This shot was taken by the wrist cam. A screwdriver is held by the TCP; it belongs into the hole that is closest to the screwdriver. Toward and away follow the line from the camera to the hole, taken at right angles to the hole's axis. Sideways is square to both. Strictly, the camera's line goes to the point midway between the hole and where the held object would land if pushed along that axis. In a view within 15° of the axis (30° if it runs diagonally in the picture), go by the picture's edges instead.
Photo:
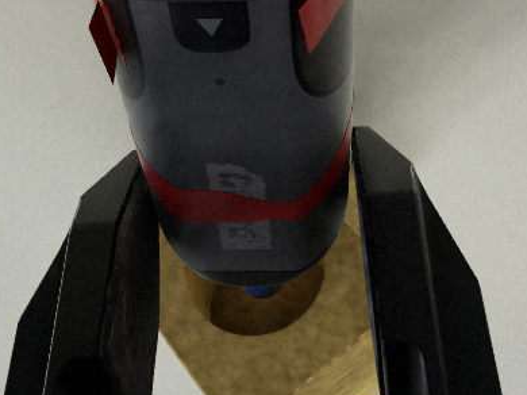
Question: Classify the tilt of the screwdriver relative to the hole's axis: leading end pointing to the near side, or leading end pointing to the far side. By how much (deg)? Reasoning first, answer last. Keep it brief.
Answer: Leading end at [261, 276]
50 mm back along its center line: [246, 147]
If it were straight, that would be at [212, 171]
The difference has a component of 8.4 px to the far side
At about 5.25 px/mm, that's 8.4 / 5.25 = 1.6 mm
Its rear end leans asin(1.6 / 50) = 2° that way, so its leading end points to the near side
So: 2° to the near side
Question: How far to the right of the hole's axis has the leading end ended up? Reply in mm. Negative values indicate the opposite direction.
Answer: 0.6
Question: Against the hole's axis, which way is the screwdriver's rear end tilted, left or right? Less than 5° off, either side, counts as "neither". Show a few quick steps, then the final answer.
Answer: Leading end at [261, 276]
50 mm back along its center line: [246, 147]
If it were straight, that would be at [212, 171]
The difference has a component of 41.5 px right
At about 6.02 px/mm, that's 41.5 / 6.02 = 6.9 mm
Its rear end leans asin(6.9 / 50) = 8° that way, so its leading end points left
So: Right
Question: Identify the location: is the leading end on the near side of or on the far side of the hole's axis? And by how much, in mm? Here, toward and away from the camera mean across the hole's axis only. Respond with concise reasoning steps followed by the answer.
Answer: Leading end at [261, 276], hole at [253, 266]
Gap along the axis ≈ 1.7 mm
Pushed straight in, it lands at [262, 279]
Its miss has a component of 15.7 px to the near side
Scale that way ≈ 4.39 px/mm
Offset = 15.7 / 4.39 = 3.6 mm
So: 3.6 mm to the near side
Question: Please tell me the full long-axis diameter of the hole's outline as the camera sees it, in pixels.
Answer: 142
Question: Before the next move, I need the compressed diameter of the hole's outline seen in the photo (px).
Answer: 131
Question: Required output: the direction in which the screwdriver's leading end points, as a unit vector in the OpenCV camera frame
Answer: [0.05, 0.58, 0.82]
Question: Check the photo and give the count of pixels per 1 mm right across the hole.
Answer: 4.7
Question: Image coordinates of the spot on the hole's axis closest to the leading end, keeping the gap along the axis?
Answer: [252, 263]
